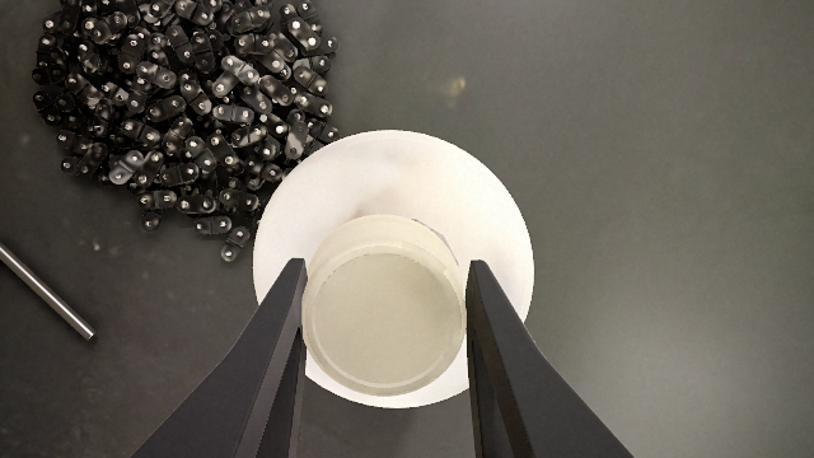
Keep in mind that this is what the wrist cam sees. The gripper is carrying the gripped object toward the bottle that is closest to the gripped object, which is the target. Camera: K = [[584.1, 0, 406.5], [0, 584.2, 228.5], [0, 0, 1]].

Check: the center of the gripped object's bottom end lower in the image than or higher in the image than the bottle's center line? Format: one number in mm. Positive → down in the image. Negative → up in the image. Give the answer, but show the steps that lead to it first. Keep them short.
Leading end at (384, 288), bottle at (400, 276)
Gap along the axis ≈ 5.4 mm
Pushed straight on, it lands at (384, 286)
Its miss has a component of 9.9 px down in the image
Scale that way ≈ 3.71 px/mm
Offset = 9.9 / 3.71 = 2.7 mm
Final answer: 2.7

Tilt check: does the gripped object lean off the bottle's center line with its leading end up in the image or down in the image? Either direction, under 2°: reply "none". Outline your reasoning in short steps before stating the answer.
Leading end at (384, 288)
20 mm back along its center line: (383, 314)
If it were straight, that would be at (383, 297)
The difference has a component of 16.6 px down in the image
At about 4.43 px/mm, that's 16.6 / 4.43 = 3.7 mm
Its rear end leans asin(3.7 / 20) = 11° that way, so its leading end points up in the image
Final answer: up

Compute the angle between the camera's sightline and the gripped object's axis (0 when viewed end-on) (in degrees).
17°

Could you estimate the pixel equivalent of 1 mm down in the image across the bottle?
3.7
